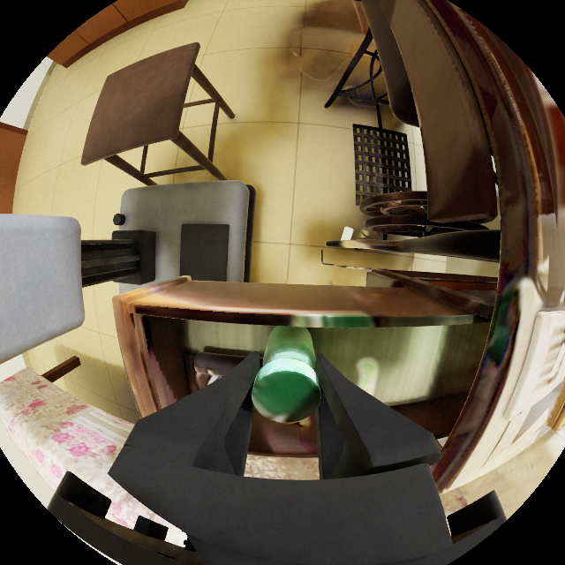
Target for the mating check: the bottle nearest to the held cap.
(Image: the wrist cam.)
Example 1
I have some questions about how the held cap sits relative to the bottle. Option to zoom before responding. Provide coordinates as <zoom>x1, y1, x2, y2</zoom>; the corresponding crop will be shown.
<zoom>220, 330, 340, 450</zoom>
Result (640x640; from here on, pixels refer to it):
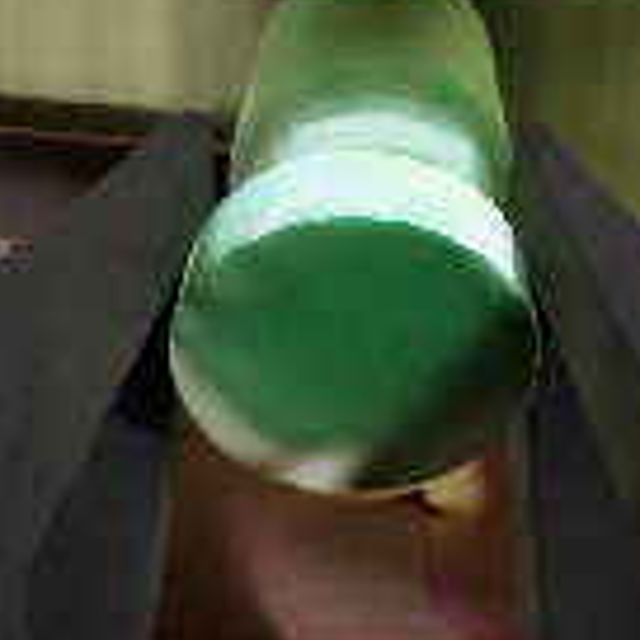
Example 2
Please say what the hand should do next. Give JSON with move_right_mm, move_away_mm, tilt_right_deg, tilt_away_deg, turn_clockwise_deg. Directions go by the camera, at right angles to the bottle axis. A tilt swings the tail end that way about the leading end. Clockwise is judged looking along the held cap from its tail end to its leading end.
{"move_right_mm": 1.0, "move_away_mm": 2.1, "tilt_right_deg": -1, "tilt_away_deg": 0, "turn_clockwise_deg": 0}
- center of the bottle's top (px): [368, 255]
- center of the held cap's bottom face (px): [356, 293]
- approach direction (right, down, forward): [0.04, -0.16, 0.99]
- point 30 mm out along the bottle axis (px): [360, 469]
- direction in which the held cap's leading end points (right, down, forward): [0.03, -0.15, 0.99]
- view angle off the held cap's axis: 35°
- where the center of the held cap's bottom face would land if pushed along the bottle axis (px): [359, 236]
